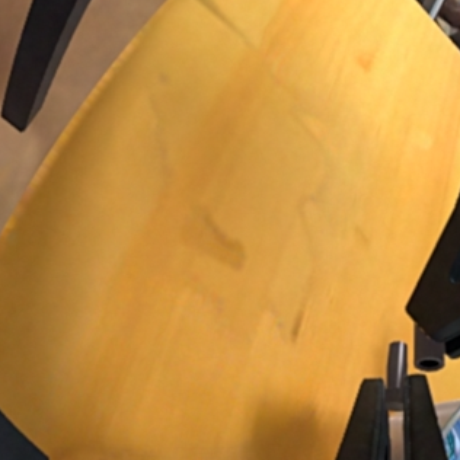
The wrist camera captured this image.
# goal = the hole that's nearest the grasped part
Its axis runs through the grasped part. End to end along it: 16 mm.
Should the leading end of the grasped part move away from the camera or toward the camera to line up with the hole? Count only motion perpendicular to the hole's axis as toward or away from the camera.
Away

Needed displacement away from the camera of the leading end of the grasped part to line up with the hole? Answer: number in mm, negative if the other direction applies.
15

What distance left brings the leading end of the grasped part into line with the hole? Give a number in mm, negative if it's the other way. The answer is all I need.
-8

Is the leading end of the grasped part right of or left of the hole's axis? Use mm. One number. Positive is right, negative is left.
-8

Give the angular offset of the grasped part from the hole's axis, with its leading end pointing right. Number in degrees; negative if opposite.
0

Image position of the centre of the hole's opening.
[429, 364]

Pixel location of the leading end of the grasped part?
[398, 345]

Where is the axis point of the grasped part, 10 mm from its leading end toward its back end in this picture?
[396, 383]

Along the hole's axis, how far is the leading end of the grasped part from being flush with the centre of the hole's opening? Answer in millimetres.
3 mm

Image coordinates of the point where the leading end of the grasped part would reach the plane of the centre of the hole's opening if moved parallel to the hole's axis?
[398, 334]

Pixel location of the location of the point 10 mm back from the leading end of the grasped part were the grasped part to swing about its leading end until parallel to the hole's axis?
[396, 381]
